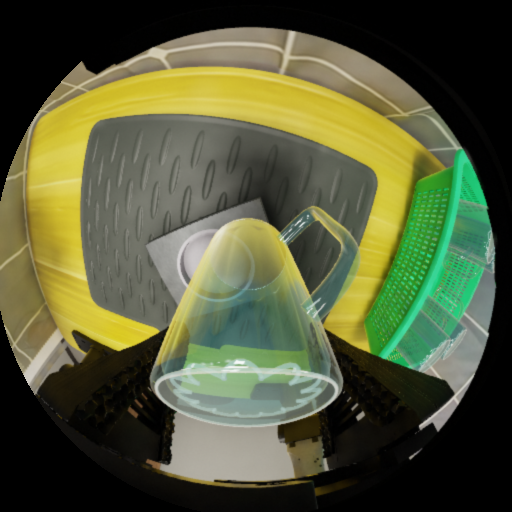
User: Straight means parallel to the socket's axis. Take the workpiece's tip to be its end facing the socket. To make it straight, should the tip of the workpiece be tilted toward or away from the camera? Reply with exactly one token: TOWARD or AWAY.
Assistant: AWAY
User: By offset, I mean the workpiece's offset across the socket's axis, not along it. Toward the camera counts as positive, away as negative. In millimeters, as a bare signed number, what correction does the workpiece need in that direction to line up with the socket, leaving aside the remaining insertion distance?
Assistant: -23.4
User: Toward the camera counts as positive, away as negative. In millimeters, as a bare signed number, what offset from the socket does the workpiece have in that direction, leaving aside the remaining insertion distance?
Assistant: 23.4
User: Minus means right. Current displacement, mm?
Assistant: -30.3 mm
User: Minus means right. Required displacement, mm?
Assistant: 30.3 mm
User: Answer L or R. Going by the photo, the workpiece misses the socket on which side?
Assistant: R
